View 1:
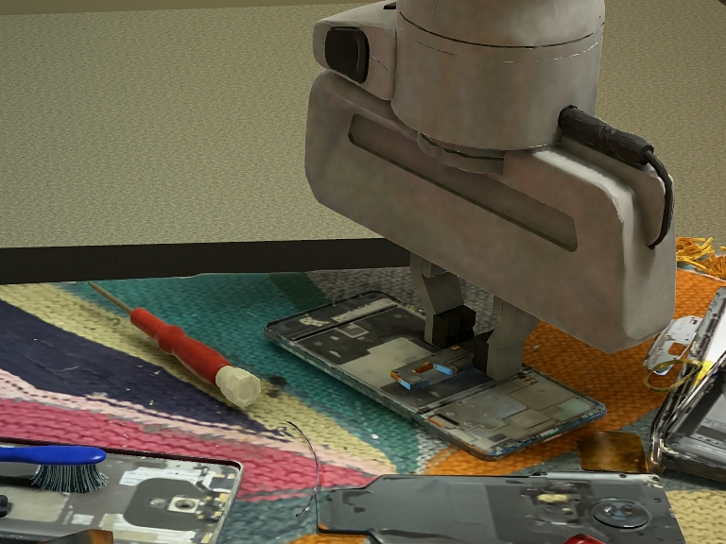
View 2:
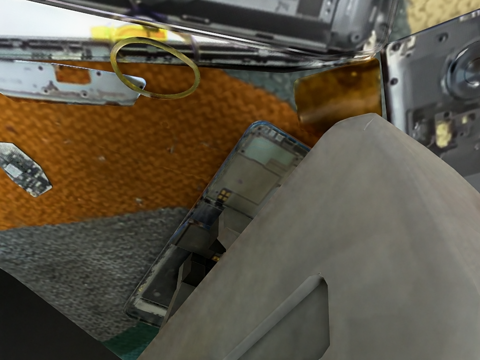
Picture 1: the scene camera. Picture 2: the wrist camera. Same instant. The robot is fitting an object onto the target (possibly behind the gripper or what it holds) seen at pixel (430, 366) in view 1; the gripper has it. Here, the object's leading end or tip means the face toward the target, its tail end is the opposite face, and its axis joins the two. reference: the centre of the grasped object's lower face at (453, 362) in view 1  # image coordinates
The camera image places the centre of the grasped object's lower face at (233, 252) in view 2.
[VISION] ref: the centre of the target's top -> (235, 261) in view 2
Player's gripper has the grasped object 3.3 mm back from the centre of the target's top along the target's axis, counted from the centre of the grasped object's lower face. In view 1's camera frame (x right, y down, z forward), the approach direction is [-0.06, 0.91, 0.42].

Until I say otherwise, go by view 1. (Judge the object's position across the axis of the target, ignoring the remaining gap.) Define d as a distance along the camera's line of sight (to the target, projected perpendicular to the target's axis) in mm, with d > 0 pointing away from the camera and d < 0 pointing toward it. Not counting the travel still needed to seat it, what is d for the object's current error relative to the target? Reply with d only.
-1.2

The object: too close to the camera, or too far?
Too close

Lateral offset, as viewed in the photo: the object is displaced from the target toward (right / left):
Right

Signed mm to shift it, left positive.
10.2 mm

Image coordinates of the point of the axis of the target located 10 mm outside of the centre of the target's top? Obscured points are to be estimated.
(432, 346)

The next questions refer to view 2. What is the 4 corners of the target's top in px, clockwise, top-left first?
(258, 116), (383, 195), (220, 350), (116, 314)

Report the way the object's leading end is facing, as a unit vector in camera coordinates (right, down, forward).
[-0.05, -0.54, 0.84]

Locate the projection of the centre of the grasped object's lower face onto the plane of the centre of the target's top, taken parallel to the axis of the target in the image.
(233, 247)

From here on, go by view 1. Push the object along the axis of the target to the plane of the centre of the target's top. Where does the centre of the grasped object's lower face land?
(453, 369)
